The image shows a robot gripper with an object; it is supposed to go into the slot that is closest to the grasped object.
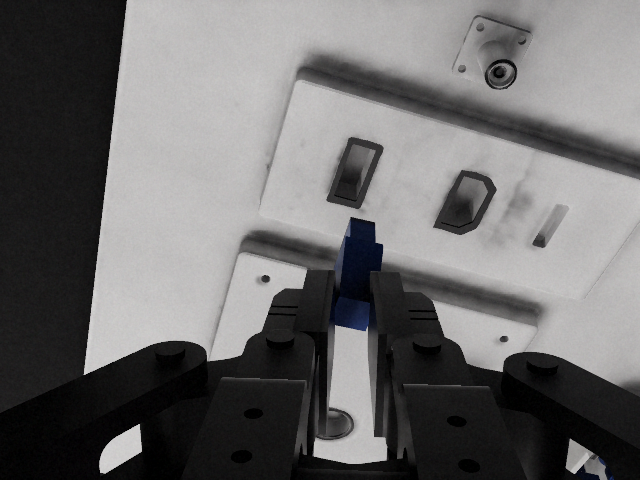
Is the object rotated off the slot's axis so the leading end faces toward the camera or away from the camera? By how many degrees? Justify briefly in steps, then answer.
Leading end at (353, 245)
20 mm back along its center line: (352, 297)
If it were straight, that would be at (353, 294)
The difference has a component of 2.8 px away from the camera
At about 3.09 px/mm, that's 2.8 / 3.09 = 0.9 mm
Its back end leans asin(0.9 / 20) = 3° that way, so its leading end points toward the camera
So: 3° toward
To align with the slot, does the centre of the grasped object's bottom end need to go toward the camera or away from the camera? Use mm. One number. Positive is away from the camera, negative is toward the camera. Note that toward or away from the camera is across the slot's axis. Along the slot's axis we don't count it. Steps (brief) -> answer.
Leading end at (353, 245), slot at (354, 173)
Gap along the axis ≈ 32.9 mm
Pushed straight in, it lands at (354, 182)
Its miss has a component of 8.4 px away from the camera
Scale that way ≈ 2.8 px/mm
Offset = 8.4 / 2.8 = 3.0 mm
So: -3.0
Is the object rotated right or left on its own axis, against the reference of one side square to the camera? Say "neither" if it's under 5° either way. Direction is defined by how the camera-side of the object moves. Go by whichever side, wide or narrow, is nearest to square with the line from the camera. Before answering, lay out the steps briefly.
Across its leading end, its midline runs from (341, 242) to (365, 248)
Square to the camera, that would run from (341, 245) to (366, 245)
So it's rolled about 14° right
So: Right
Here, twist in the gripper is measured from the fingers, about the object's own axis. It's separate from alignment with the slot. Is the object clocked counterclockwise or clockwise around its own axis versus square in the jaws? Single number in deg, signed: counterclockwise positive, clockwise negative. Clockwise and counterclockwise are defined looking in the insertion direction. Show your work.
Across its leading end, its midline runs from (341, 242) to (365, 248)
Square in the fingers, that would run from (341, 245) to (366, 245)
So it's rolled about 14° clockwise
So: -14
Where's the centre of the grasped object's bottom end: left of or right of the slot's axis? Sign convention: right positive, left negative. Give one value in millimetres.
-0.1
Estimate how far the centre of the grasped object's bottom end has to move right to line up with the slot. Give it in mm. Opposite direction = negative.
0.1
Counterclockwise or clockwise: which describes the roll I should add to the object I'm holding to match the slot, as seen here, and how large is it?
Clockwise, 3°.
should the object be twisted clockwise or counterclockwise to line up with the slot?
clockwise
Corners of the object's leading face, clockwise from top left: (350, 216), (375, 222), (356, 272), (333, 267)
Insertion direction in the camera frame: [0.04, -0.59, 0.81]
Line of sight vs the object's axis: 39°
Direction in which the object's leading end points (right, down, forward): [0.05, -0.63, 0.78]
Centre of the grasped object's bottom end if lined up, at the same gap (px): (354, 236)
